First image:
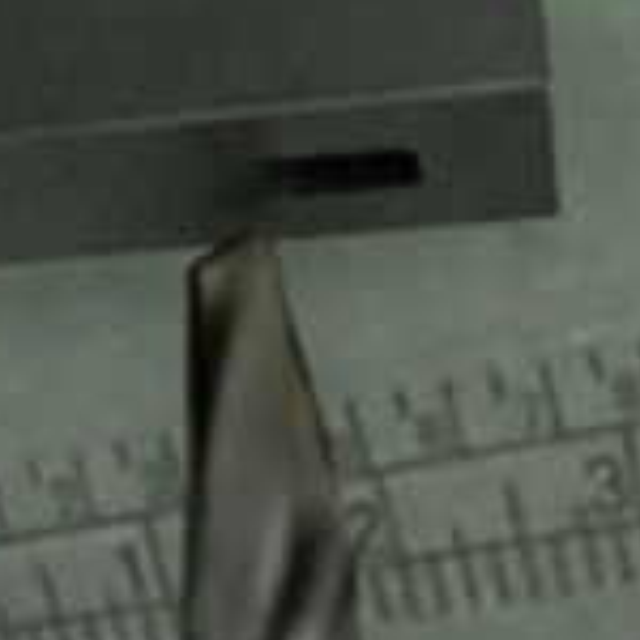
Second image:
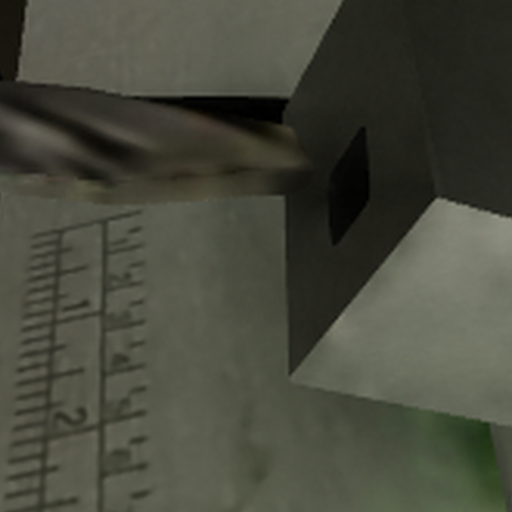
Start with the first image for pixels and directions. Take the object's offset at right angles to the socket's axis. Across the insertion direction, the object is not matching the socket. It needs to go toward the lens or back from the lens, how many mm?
Toward the lens, 7.1 mm.
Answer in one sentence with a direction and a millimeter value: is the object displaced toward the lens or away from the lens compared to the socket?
It is displaced 7.1 mm away from the lens.
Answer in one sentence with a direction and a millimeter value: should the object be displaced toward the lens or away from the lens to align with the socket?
It should be displaced 7.1 mm toward the lens.
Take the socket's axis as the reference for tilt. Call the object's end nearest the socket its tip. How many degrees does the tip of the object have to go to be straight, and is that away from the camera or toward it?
13.7°, away from the camera
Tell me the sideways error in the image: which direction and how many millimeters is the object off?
Left, 6.5 mm
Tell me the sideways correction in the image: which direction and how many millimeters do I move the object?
Right, 6.5 mm
